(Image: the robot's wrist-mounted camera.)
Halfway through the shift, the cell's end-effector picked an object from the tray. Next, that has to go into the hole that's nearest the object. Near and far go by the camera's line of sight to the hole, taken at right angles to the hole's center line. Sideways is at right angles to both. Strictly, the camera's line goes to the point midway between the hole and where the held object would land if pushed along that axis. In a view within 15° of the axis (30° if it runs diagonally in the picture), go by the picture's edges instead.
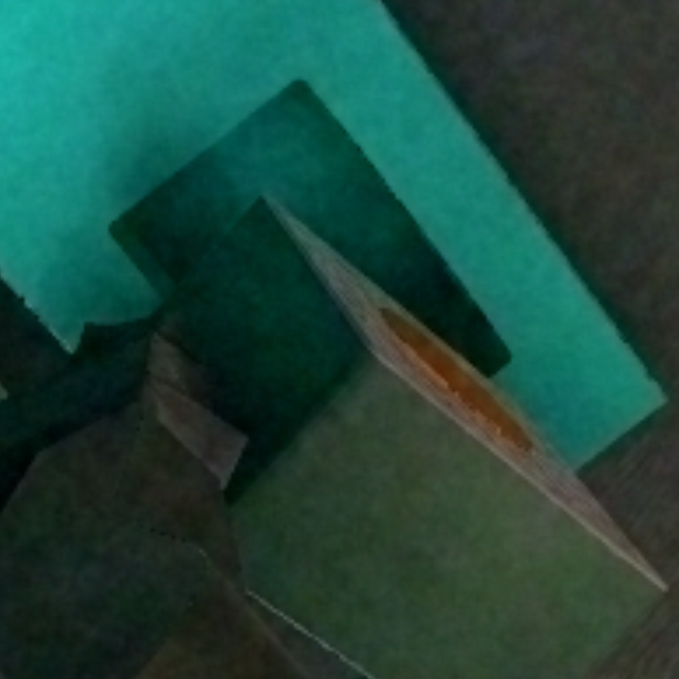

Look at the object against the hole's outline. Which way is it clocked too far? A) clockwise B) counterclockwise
B

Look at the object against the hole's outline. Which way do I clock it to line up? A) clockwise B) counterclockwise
A

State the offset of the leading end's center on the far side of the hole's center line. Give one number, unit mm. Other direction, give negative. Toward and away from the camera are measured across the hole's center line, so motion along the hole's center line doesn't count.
6.0

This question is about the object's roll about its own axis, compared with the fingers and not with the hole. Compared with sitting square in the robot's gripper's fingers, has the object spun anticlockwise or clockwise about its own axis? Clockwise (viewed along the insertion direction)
Anticlockwise

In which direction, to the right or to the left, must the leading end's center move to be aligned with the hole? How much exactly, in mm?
3.9 mm right

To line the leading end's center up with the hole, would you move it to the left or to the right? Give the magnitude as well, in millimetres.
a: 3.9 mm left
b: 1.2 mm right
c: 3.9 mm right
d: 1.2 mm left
c

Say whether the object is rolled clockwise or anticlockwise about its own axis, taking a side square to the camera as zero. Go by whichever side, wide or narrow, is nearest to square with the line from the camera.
Anticlockwise
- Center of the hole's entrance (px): (318, 295)
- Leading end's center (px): (322, 377)
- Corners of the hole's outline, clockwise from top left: (101, 229), (303, 73), (518, 356), (332, 498)
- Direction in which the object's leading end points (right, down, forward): [-0.23, -0.34, 0.91]
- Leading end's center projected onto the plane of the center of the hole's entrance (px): (312, 361)
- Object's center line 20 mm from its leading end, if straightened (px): (380, 477)
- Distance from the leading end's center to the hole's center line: 7.1 mm
